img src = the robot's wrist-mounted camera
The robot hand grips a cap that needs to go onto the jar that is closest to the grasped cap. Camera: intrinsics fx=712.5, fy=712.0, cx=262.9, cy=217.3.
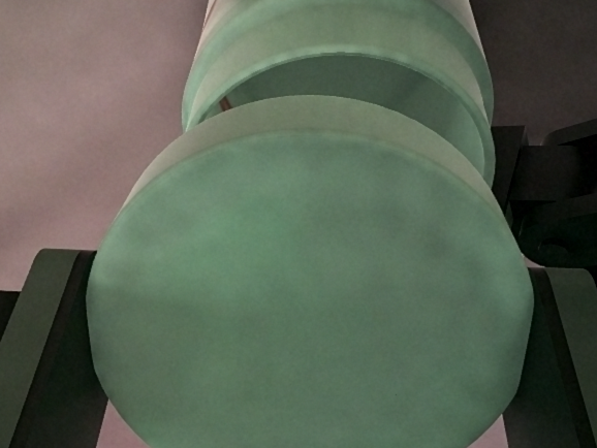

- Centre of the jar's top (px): [335, 186]
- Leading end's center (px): [308, 284]
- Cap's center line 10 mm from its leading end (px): [308, 327]
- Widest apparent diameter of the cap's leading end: 399 px
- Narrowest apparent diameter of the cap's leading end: 341 px
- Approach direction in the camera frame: [0.07, -0.69, 0.72]
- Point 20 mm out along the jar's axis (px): [335, 289]
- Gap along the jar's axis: 14.6 mm
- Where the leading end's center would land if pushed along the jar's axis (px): [311, 212]
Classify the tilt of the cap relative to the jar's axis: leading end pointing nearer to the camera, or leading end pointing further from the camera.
Further
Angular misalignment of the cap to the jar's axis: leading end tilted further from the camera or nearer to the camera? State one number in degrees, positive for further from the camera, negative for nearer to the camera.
17
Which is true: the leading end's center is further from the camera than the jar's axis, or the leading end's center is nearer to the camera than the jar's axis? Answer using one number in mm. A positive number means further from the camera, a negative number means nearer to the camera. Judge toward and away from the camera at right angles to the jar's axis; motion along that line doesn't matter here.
5.4
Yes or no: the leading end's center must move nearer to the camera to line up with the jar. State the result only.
Yes
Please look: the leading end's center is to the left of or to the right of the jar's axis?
Left
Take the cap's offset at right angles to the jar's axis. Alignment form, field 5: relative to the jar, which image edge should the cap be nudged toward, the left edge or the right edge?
Right edge
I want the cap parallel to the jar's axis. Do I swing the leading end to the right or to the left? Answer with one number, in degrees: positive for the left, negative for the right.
-1
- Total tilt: 17 degrees
